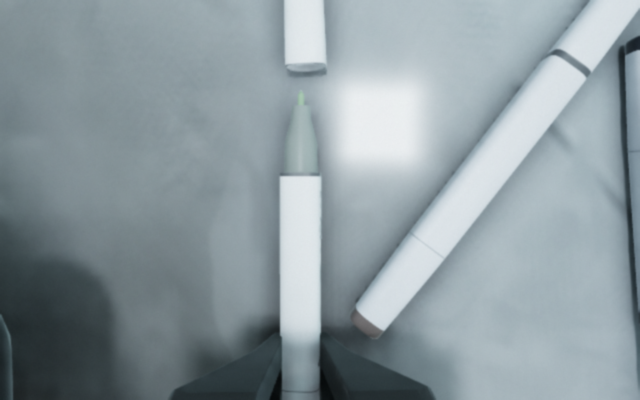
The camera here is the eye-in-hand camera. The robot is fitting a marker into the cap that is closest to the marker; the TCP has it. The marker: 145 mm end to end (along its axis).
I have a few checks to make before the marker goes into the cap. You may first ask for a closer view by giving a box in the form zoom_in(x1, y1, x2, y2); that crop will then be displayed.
zoom_in(240, 20, 400, 180)
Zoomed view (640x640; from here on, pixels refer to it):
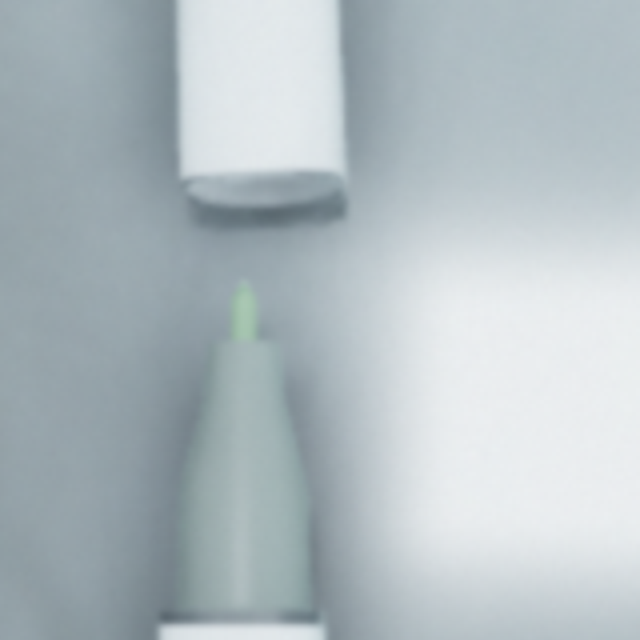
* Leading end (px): (244,278)
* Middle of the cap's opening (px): (265,191)
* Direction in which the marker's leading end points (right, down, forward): [0.00, -1.00, -0.05]
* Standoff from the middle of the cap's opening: 7.6 mm
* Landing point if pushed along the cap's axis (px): (241,191)
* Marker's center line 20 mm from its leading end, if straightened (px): (251,503)
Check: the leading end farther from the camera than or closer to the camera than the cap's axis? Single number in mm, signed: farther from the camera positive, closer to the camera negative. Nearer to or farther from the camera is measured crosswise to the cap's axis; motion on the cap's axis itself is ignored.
-0.3
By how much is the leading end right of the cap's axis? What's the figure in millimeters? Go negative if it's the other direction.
-2.1
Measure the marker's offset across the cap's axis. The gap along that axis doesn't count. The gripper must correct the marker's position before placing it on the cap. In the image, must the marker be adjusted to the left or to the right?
To the right
